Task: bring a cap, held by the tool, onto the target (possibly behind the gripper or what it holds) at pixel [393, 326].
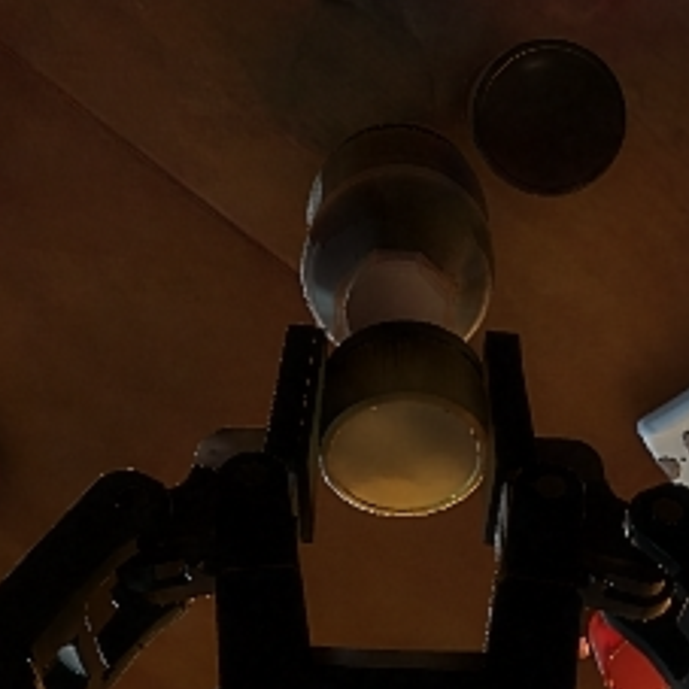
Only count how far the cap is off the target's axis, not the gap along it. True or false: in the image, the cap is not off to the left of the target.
True
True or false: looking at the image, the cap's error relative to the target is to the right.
True
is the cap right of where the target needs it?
yes
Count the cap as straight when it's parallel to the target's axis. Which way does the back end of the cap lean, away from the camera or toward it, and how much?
Away from the camera, 18.8 degrees.
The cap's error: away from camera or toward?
Away from the camera.
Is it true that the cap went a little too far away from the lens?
Yes
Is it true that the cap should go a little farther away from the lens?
No
